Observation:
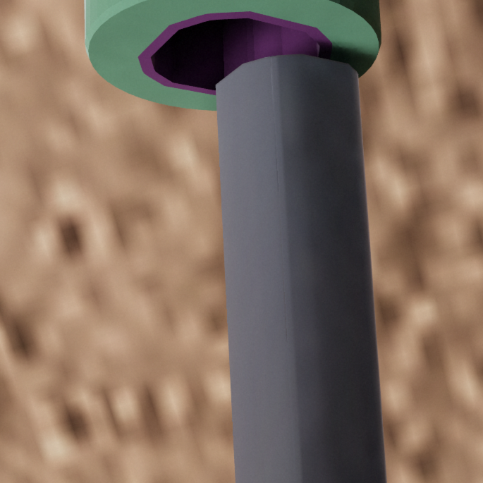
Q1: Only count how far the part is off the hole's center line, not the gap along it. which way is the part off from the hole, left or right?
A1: right
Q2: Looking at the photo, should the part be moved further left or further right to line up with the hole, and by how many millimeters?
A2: Further left, 4.3 mm
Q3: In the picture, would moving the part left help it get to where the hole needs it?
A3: Yes
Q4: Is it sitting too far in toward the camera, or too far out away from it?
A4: Too far out away from it
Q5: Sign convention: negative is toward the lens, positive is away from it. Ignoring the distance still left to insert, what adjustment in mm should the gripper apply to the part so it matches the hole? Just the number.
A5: -2.6
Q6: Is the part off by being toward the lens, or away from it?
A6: Away from the lens, 2.6 mm.
